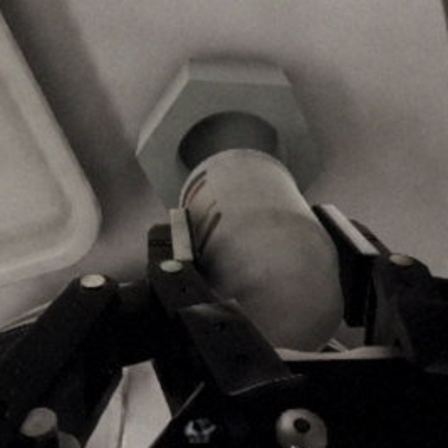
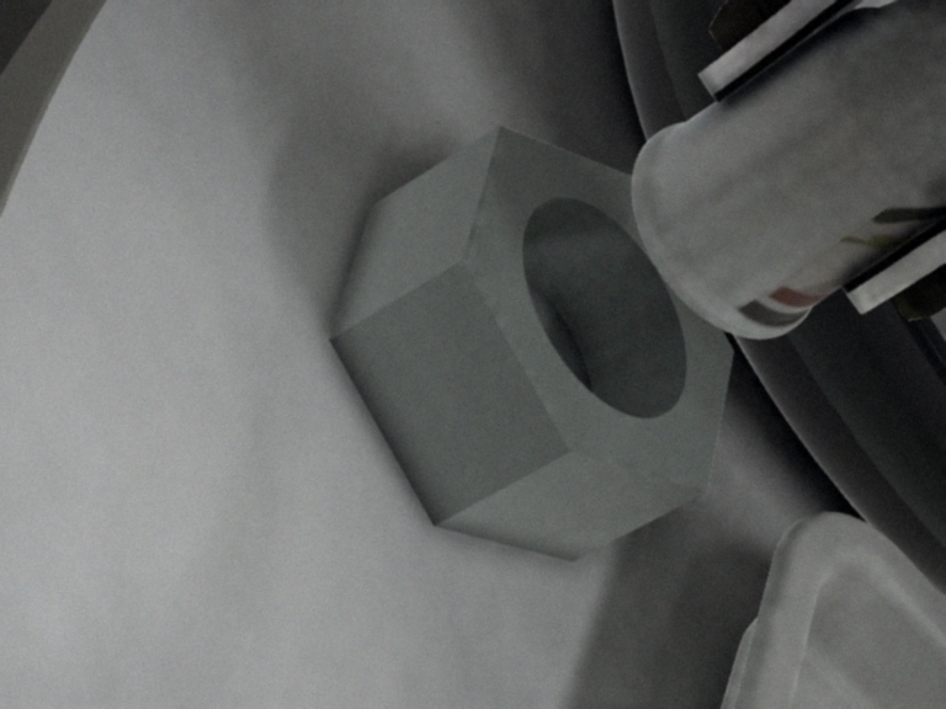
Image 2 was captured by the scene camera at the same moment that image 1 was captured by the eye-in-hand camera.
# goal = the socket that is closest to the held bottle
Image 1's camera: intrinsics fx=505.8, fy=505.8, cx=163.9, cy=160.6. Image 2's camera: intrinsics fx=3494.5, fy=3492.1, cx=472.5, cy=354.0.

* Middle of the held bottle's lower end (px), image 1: [238, 204]
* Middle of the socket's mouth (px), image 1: [230, 163]
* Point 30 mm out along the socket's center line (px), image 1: [236, 199]
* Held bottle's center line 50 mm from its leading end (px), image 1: [268, 274]
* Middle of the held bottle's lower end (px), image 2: [719, 234]
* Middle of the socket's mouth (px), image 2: [606, 307]
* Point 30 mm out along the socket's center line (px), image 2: [727, 237]
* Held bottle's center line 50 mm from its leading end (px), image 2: [907, 105]
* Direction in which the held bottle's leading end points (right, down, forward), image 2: [-0.61, 0.43, 0.67]
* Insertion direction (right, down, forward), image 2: [-0.72, 0.42, 0.56]
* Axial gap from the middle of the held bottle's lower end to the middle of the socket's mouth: 26.6 mm
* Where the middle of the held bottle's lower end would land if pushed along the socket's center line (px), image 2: [612, 295]
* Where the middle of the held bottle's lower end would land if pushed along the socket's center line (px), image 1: [232, 172]

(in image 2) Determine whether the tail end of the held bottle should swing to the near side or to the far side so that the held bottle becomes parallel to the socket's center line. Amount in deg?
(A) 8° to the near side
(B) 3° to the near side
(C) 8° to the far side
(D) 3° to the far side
C

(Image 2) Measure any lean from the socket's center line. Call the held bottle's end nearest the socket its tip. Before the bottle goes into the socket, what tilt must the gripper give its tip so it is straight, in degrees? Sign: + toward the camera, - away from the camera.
+8°

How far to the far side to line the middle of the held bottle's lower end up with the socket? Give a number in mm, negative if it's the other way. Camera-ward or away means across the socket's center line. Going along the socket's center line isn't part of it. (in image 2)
-4.1

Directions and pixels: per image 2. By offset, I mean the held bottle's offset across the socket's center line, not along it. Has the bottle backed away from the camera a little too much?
Yes

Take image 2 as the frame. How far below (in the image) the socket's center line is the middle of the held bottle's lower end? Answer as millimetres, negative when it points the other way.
-1.2

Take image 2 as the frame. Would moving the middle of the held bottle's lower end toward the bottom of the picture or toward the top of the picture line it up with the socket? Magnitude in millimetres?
Down, 1.2 mm

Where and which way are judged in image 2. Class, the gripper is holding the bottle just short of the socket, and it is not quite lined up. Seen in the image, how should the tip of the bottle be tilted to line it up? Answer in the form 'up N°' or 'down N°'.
up 4°

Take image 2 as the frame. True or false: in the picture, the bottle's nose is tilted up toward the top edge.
False
